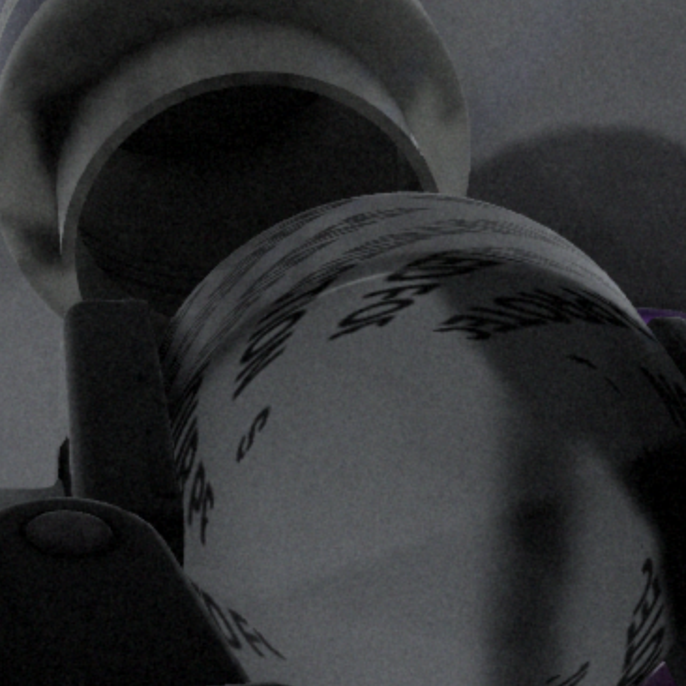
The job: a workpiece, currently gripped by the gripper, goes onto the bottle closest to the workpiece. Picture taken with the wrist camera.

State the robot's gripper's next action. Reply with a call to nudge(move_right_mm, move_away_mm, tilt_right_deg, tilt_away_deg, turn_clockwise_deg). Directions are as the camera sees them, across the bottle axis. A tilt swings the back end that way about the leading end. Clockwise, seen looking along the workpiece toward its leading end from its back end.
nudge(-6.5, -5.4, -1, 4, 0)
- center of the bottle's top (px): (253, 252)
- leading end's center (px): (393, 430)
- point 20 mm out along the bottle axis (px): (281, 356)
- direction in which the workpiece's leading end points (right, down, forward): [0.02, -0.27, 0.96]
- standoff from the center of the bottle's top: 26.3 mm
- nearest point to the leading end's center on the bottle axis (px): (291, 393)
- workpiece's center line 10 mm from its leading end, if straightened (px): (416, 497)
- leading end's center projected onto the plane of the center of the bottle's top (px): (342, 285)
